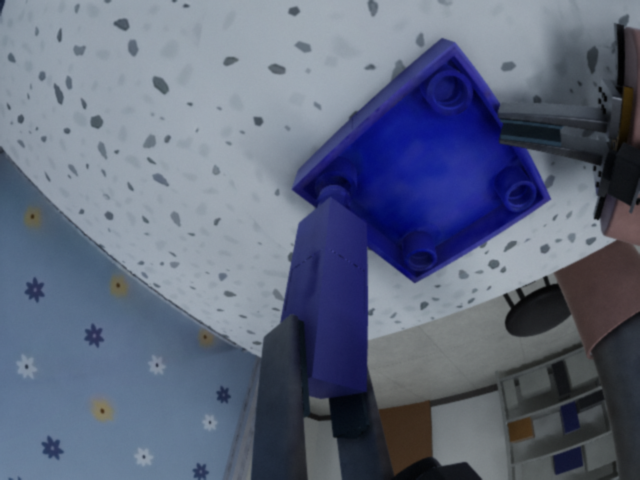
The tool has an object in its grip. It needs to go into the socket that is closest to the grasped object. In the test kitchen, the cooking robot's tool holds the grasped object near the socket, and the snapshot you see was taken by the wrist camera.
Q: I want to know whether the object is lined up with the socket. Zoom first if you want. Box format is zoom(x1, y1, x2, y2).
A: zoom(280, 110, 460, 290)
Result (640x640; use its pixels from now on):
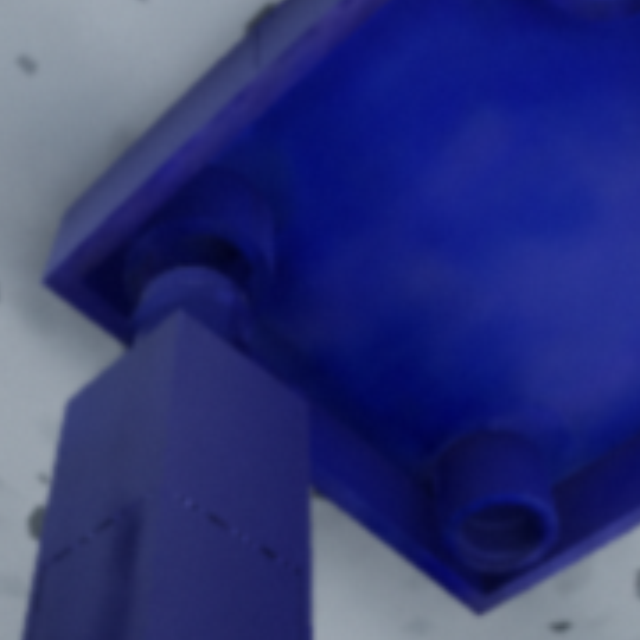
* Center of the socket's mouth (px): (198,281)
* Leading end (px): (194,307)
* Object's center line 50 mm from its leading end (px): (176,512)
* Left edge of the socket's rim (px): (141,275)
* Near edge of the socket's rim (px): (203,232)
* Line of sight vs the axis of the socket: 34°
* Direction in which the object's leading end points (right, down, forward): [0.09, -0.74, 0.66]
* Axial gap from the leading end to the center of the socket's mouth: 29.3 mm
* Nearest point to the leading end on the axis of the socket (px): (189,363)
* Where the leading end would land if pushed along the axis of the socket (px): (202,229)
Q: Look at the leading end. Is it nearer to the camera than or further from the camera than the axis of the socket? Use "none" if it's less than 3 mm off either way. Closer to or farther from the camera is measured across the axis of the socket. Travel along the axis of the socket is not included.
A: Nearer
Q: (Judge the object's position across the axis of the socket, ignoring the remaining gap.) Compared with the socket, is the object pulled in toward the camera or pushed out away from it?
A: Pulled in
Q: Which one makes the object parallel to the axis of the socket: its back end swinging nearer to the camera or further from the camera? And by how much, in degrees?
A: Nearer, 5°
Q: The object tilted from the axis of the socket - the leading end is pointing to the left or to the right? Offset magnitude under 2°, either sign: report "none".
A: none
